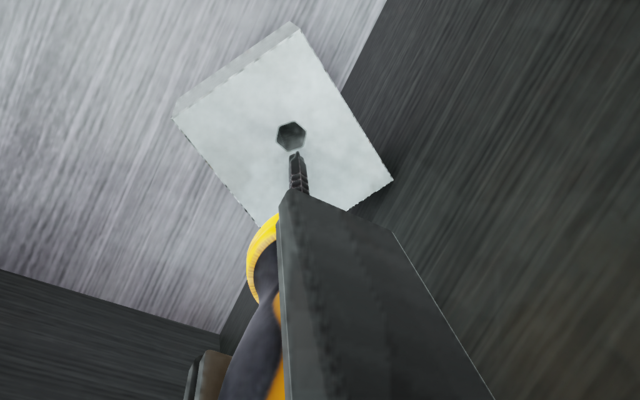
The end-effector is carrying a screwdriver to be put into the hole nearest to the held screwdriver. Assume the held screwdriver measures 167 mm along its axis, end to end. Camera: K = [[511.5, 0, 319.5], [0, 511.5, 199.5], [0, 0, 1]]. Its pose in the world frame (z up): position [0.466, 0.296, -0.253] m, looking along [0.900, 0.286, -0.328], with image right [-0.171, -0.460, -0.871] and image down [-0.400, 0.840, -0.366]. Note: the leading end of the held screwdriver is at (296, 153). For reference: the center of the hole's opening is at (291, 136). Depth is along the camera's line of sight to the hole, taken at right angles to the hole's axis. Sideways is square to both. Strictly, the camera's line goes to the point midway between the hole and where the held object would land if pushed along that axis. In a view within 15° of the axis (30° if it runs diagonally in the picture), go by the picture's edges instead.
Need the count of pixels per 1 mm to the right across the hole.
2.6
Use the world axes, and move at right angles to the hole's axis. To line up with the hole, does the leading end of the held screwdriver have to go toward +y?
no
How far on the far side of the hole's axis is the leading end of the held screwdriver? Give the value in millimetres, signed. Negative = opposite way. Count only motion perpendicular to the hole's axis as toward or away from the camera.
2.4
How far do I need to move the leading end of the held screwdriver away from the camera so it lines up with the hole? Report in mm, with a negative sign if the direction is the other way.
-2.4
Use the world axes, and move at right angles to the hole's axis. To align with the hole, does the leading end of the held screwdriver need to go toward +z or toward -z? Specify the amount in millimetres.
+z, 1.3 mm
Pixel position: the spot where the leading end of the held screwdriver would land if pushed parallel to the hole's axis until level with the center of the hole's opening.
(291, 142)
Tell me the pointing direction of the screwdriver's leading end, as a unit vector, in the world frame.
[0.99, -0.06, -0.08]
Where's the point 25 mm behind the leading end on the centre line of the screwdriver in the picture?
(298, 180)
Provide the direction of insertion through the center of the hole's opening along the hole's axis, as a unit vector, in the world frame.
[1.00, 0.00, 0.00]
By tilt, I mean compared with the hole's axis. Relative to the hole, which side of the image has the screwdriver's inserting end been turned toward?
Right
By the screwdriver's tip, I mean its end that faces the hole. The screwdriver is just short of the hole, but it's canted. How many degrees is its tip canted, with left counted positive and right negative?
-6°
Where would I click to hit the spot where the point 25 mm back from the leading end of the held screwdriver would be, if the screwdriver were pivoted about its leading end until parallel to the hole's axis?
(306, 179)
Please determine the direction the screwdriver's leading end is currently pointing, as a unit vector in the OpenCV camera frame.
[-0.07, -0.41, 0.91]
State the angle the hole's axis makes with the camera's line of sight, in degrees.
18°
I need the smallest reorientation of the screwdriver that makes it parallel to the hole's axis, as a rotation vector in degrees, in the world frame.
[0, -5, 3]
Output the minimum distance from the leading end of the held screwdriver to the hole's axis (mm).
2.5 mm
